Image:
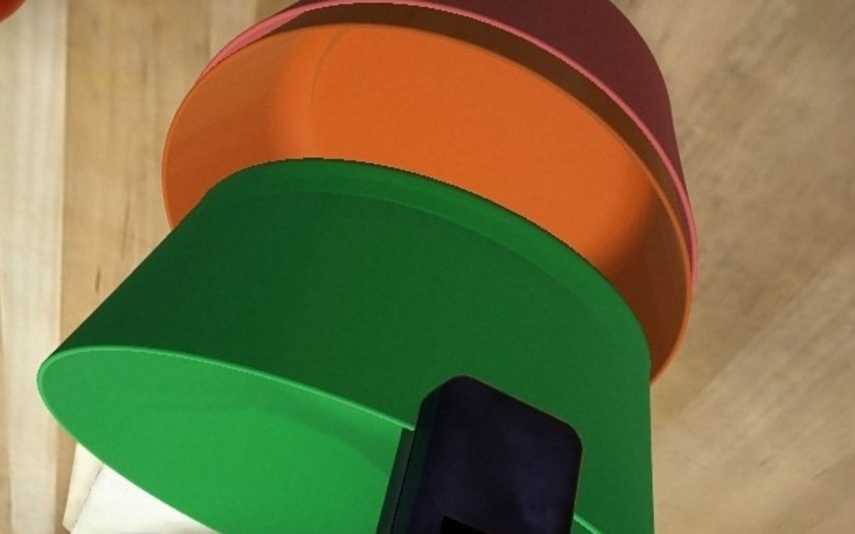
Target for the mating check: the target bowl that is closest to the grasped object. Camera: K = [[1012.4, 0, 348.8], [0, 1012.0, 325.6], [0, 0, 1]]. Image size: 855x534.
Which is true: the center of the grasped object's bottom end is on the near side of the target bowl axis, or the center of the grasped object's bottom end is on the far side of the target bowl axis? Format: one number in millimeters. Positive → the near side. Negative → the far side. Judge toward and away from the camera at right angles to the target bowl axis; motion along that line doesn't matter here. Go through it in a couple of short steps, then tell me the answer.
Leading end at [415, 305], target bowl at [408, 266]
Gap along the axis ≈ 14.6 mm
Pushed straight in, it lands at [436, 258]
Its miss has a component of 18.4 px to the near side
Scale that way ≈ 3.13 px/mm
Offset = 18.4 / 3.13 = 5.9 mm
=> 5.9
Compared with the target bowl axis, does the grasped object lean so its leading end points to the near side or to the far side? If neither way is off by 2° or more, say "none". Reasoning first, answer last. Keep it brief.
If it were straight, the grasped object would be seen about 49° from end-on
It's seen about 63° from end-on
Its tail end leans 63 - 49 = 14° to the far side, so its leading end points to the near side
=> Near side
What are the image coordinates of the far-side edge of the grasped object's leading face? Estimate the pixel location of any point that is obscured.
[376, 382]
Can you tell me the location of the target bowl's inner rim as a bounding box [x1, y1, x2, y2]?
[167, 27, 684, 435]
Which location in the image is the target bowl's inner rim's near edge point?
[498, 57]
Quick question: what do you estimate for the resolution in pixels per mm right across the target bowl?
4.5
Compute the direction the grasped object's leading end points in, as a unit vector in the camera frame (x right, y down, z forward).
[0.36, -0.84, 0.41]
